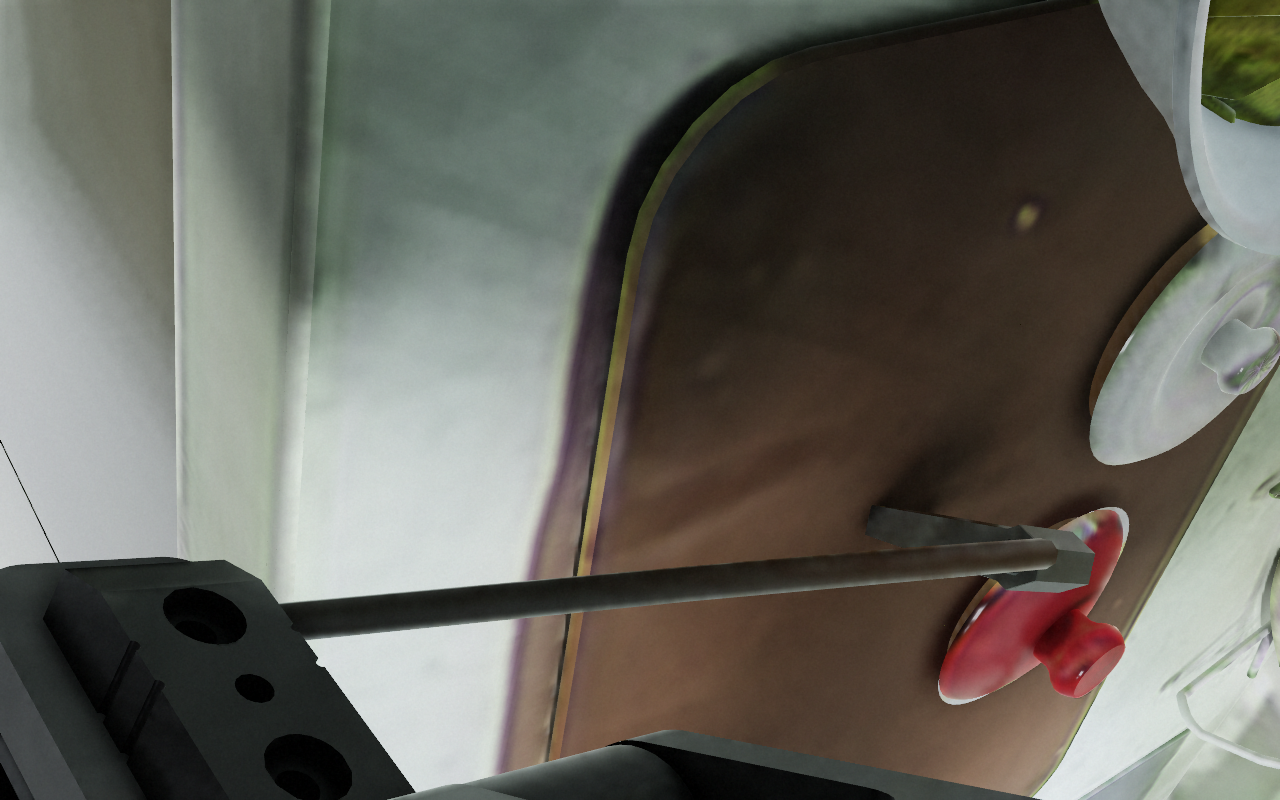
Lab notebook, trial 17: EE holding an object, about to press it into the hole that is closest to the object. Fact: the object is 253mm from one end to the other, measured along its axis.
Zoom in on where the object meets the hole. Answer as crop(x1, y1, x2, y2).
crop(980, 500, 1140, 660)
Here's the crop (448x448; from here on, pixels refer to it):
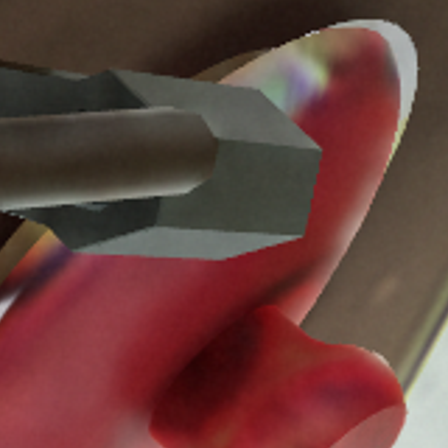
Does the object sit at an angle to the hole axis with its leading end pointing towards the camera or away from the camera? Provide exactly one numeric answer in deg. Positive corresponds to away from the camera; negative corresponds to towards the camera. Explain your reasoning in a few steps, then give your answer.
Leading end at (187, 149)
30 mm back along its center line: (20, 164)
If it were straight, that would be at (15, 131)
The difference has a component of 7.1 px towards the camera
At about 13.45 px/mm, that's 7.1 / 13.45 = 0.5 mm
Its rear end leans asin(0.5 / 30) = 1° that way, so its leading end points away from the camera
=> 1
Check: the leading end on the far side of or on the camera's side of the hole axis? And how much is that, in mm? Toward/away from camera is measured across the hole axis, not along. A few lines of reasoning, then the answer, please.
Leading end at (187, 149), hole at (89, 160)
Gap along the axis ≈ 1.3 mm
Pushed straight in, it lands at (194, 149)
Its miss has a component of 103.2 px towards the camera
Scale that way ≈ 12.47 px/mm
Offset = 103.2 / 12.47 = 8.3 mm
=> camera's side, 8.3 mm
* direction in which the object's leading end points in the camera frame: [0.63, 0.05, 0.78]
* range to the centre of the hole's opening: 29.9 cm
